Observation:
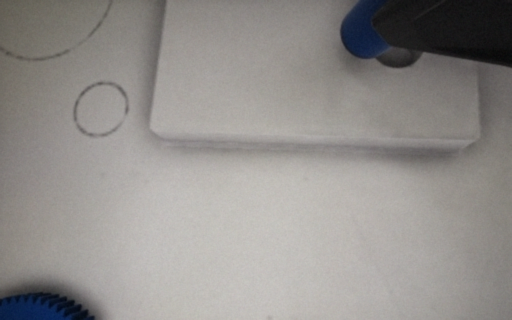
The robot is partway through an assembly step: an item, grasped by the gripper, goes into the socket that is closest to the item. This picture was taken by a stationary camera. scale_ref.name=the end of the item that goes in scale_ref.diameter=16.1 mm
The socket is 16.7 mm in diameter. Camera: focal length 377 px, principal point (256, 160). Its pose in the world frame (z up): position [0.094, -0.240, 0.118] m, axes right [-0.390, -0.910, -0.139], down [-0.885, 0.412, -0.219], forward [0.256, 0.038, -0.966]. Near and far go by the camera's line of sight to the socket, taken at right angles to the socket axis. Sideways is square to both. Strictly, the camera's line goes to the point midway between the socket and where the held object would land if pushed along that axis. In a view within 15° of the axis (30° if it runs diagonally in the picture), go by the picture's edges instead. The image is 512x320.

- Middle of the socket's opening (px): (397, 43)
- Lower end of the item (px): (365, 33)
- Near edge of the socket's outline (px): (389, 66)
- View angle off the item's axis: 27 degrees
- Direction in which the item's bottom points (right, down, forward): [-0.09, 0.00, 1.00]
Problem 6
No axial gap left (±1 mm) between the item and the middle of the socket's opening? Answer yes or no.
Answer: No
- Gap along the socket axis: 10.6 mm
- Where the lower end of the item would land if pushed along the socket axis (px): (361, 50)
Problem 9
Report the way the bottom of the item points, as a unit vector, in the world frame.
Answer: [0.29, 0.12, -0.95]
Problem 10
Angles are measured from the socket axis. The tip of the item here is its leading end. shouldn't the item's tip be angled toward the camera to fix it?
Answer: yes
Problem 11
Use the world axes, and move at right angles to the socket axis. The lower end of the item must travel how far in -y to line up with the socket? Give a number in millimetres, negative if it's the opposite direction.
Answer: 11.3
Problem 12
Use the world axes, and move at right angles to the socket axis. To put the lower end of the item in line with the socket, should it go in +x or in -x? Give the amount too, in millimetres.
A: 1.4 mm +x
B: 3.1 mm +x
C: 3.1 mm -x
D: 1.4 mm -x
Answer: C
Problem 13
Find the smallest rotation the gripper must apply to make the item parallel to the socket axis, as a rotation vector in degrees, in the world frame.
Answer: [-7, 17, 0]
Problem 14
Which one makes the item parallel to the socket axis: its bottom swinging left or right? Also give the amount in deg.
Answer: Right, 17 degrees
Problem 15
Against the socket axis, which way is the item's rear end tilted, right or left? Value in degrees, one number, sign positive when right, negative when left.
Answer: 17
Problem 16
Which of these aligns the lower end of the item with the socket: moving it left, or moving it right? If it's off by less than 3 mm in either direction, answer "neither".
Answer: Right
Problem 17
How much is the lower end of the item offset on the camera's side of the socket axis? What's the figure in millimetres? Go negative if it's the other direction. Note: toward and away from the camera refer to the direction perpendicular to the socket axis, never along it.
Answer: 5.6
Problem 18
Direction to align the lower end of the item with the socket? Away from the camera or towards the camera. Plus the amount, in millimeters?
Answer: Away, 5.6 mm
